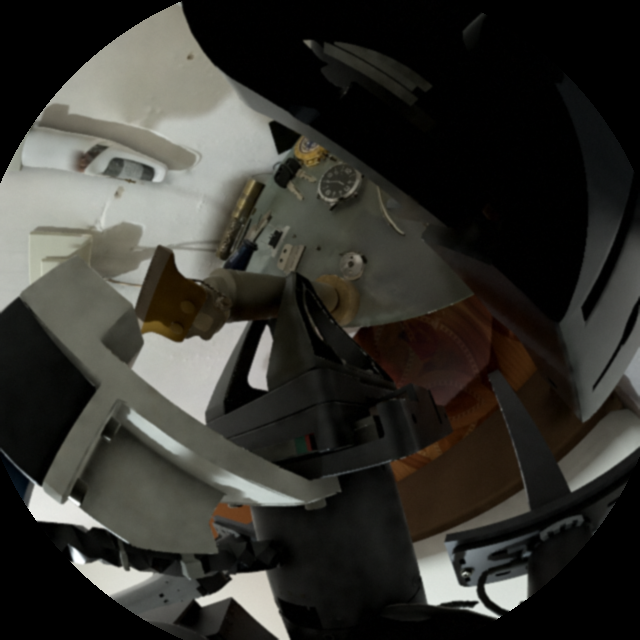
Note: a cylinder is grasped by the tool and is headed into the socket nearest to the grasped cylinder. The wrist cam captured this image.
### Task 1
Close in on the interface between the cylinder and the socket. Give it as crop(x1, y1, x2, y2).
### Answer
crop(230, 240, 360, 370)
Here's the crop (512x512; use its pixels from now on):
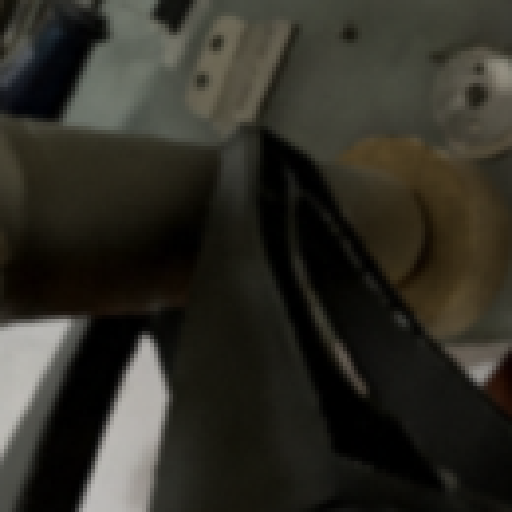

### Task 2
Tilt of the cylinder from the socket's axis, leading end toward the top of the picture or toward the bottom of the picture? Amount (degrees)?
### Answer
4° up

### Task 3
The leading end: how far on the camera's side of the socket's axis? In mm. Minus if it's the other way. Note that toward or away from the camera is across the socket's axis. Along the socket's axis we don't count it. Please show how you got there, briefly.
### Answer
Leading end at (382, 230), socket at (380, 236)
Gap along the axis ≈ 2.3 mm
Pushed straight in, it lands at (388, 231)
Its miss has a component of 7.4 px nearer to the camera
Scale that way ≈ 4.18 px/mm
Offset = 7.4 / 4.18 = 1.8 mm
=> 1.8

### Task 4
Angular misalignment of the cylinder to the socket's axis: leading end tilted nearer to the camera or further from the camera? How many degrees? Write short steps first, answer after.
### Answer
Leading end at (382, 230)
50 mm back along its center line: (241, 225)
If it were straight, that would be at (210, 199)
The difference has a component of 32.6 px nearer to the camera
At about 4.78 px/mm, that's 32.6 / 4.78 = 6.8 mm
Its tail end leans asin(6.8 / 50) = 8° that way, so its leading end points further from the camera
=> 8° further
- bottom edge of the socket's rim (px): (369, 295)
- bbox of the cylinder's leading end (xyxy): [339, 182, 427, 278]
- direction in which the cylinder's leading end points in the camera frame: [0.45, -0.07, 0.89]
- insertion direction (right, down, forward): [0.56, 0.02, 0.83]
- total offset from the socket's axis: 2.2 mm
